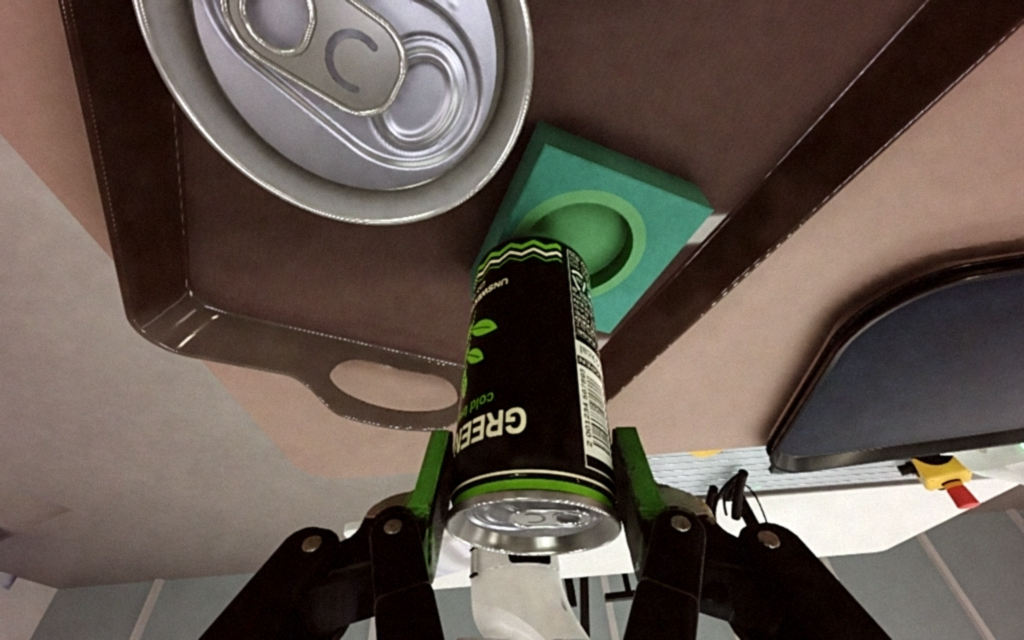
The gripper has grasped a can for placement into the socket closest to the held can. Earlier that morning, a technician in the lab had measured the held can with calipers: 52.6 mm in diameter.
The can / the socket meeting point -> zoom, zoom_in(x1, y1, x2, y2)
zoom_in(330, 40, 900, 610)
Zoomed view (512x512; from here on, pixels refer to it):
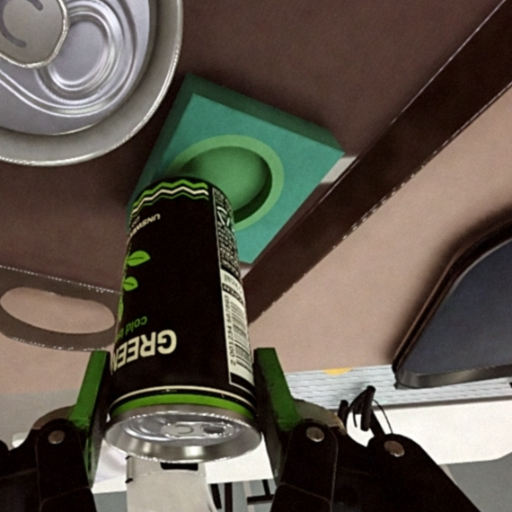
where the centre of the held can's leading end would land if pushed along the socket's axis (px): [180, 199]

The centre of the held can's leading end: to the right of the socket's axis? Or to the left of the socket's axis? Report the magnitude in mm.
left, 22.6 mm

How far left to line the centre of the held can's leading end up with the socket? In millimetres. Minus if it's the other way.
-22.6
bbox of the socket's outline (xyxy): [171, 146, 272, 227]
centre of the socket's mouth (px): [221, 190]
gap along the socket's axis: 4.8 mm
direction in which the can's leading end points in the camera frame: [0.03, -0.74, 0.67]
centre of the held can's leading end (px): [181, 205]
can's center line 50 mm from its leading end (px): [181, 278]
